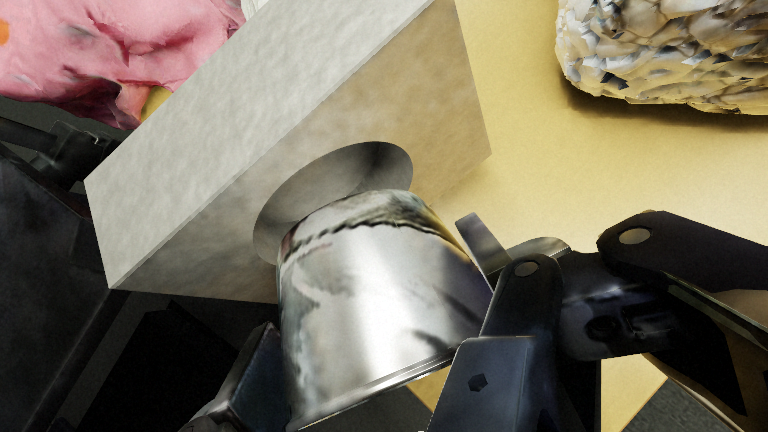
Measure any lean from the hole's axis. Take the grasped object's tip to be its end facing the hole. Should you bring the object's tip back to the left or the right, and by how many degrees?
The left, 11.3°
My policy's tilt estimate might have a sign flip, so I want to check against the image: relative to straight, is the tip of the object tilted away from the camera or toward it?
The tip is tilted toward the camera.
